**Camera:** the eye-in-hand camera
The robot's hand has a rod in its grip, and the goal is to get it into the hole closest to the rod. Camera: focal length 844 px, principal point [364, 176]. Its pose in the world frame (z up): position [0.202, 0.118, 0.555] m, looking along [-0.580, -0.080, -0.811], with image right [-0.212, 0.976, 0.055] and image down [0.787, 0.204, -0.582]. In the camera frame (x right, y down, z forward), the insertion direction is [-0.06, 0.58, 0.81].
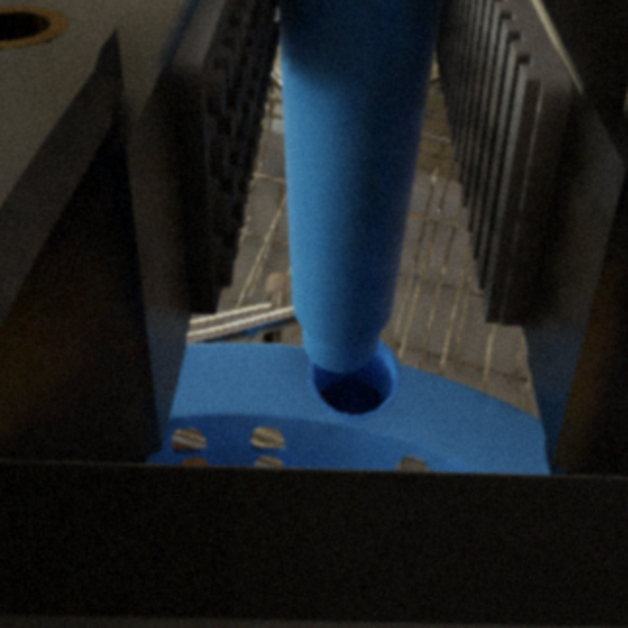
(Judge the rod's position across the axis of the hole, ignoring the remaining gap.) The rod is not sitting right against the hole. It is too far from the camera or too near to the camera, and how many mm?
Too far from the camera, by 1.5 mm.

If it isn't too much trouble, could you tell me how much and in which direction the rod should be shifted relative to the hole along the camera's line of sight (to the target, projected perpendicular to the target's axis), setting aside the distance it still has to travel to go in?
1.5 mm toward the camera

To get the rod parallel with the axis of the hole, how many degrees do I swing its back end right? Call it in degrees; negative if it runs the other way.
1

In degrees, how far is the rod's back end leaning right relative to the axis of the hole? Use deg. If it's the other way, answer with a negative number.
-1

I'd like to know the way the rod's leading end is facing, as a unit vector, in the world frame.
[0.01, 0.01, -1.00]

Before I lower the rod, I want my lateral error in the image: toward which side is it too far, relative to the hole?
The left.

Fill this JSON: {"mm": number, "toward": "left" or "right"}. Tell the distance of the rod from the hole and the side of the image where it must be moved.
{"mm": 4.0, "toward": "right"}

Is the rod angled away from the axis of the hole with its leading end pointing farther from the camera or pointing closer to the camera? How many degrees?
1 degree closer

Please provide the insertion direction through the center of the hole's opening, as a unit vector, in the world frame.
[0.00, 0.00, -1.00]
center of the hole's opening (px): [354, 374]
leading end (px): [341, 338]
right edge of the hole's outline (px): [395, 378]
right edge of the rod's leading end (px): [378, 342]
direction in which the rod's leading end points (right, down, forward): [-0.05, 0.60, 0.80]
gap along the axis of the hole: 16.2 mm
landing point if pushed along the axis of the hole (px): [338, 367]
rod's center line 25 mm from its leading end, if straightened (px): [345, 285]
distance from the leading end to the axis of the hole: 4.3 mm
